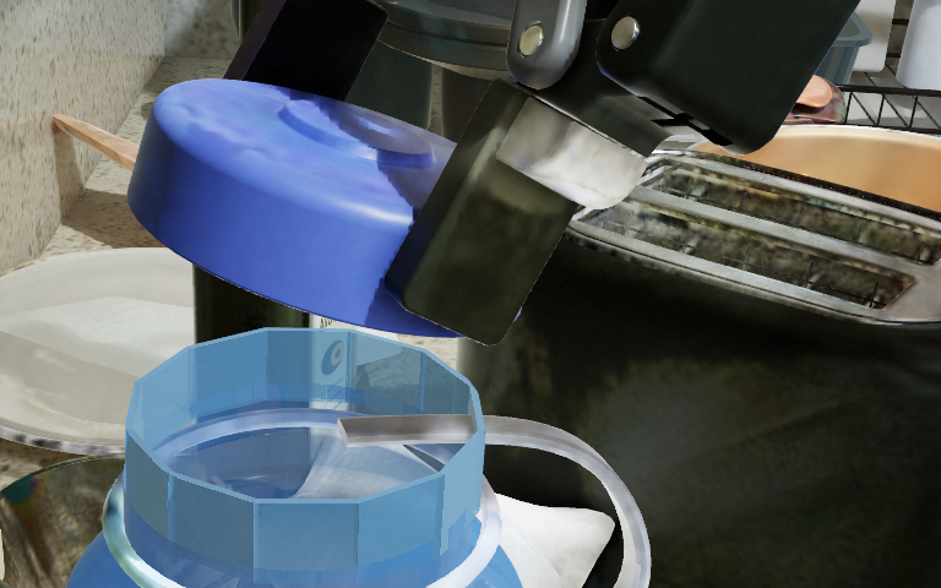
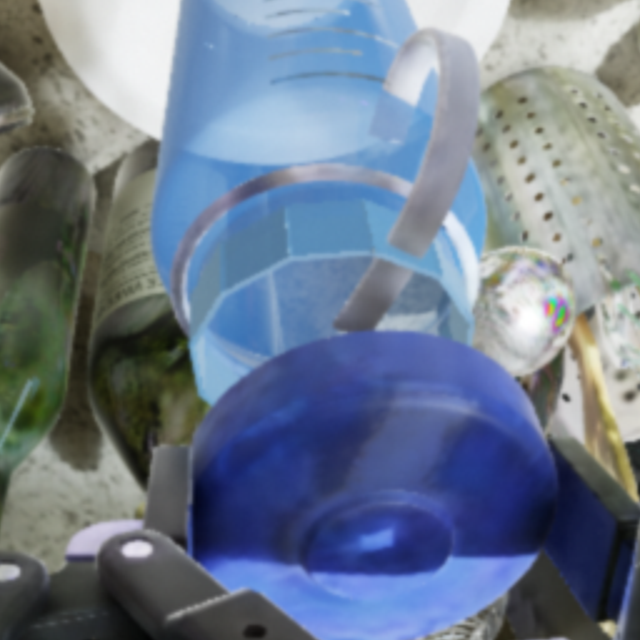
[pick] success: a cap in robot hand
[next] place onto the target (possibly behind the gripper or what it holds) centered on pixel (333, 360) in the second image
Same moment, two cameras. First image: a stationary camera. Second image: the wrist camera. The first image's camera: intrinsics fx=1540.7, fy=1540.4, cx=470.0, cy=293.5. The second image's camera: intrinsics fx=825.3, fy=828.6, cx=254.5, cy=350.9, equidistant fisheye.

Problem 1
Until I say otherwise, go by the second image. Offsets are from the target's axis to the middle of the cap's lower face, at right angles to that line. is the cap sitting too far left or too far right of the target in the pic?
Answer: too far right
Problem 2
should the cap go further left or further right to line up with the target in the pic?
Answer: further left
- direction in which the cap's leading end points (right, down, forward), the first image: [-0.28, 0.92, 0.29]
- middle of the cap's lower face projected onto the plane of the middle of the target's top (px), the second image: (350, 354)
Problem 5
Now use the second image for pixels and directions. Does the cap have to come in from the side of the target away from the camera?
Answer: No
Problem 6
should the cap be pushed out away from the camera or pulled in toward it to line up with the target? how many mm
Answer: pushed out away from the camera, 1 mm
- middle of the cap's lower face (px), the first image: (327, 252)
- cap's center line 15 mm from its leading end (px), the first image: (349, 172)
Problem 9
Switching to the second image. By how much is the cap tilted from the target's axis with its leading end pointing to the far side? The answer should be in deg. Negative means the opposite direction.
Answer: 14
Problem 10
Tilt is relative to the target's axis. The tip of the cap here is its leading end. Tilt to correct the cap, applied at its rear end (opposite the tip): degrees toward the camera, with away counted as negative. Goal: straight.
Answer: -14°
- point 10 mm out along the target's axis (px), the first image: (307, 358)
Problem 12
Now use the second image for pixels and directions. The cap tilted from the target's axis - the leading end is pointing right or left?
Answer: left
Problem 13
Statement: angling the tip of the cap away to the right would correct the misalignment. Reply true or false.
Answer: true
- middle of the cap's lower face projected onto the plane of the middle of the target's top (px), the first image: (323, 413)
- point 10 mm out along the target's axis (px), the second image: (337, 393)
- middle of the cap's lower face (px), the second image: (367, 472)
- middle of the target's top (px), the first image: (306, 406)
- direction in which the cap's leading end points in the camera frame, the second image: [-0.04, -0.54, 0.84]
